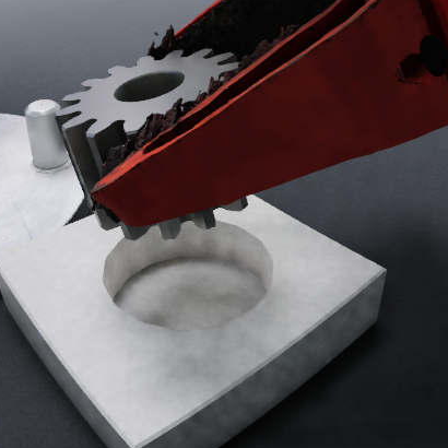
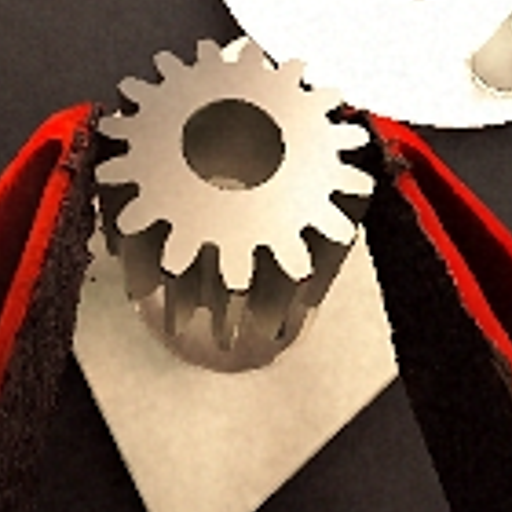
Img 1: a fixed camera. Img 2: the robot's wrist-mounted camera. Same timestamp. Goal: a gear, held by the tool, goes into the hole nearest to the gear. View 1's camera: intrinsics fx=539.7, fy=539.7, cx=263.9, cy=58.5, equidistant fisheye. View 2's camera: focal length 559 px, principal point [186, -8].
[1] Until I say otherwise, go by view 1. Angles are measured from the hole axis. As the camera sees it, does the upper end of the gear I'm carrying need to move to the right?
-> Yes
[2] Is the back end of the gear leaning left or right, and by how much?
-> Left, 12°
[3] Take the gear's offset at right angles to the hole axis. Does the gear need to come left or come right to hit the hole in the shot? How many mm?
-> Right, 0.8 mm
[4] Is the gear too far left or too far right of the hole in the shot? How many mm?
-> Left, 0.8 mm
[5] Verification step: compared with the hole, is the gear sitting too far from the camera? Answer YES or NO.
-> NO
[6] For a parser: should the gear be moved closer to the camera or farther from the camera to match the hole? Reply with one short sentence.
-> It should be moved farther from the camera.
